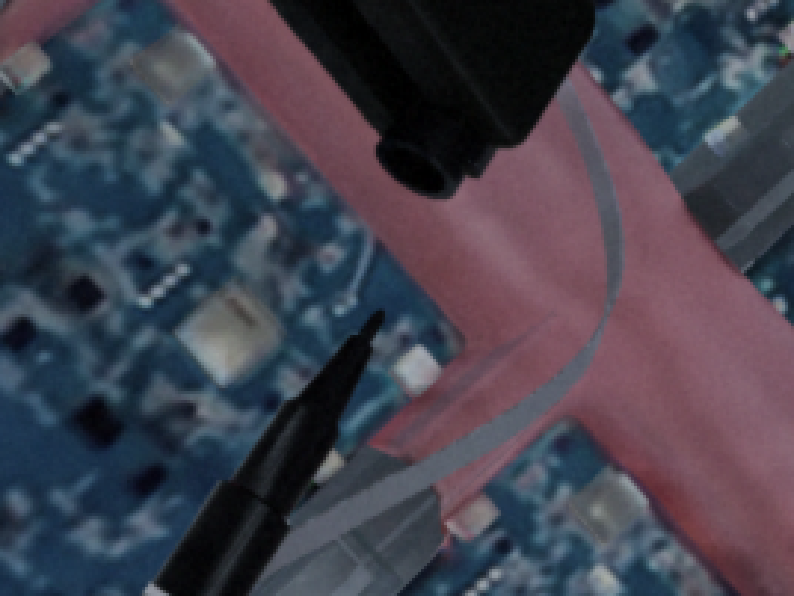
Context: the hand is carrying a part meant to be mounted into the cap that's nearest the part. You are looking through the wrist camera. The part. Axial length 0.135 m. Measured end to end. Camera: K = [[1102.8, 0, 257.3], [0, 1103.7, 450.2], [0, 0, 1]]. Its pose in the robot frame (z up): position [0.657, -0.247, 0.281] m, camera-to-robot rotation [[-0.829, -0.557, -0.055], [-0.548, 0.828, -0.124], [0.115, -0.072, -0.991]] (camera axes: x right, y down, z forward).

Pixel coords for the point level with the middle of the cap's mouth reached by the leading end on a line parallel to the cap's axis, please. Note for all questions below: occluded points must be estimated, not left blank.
[460, 189]
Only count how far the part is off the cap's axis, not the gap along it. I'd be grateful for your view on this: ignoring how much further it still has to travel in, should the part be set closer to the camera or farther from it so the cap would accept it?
farther
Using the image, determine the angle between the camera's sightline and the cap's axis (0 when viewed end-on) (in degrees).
64.7°
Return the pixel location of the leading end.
[382, 311]
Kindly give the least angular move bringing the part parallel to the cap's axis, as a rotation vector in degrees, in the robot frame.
[1, 0, 1]
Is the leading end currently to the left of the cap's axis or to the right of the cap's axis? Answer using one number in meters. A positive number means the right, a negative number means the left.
0.006
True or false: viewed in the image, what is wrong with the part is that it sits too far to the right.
True
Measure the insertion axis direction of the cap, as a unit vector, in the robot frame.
[0.01, -1.00, -0.03]
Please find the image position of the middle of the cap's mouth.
[415, 169]
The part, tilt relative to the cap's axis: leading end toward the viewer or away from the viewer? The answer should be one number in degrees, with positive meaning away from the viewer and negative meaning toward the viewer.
-0.8
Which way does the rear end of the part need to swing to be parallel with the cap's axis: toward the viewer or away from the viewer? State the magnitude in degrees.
toward, 0.8°
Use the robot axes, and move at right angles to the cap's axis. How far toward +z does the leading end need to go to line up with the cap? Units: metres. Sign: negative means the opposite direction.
-0.002
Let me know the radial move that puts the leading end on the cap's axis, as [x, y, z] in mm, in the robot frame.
[5.6, 0.1, -2.4]
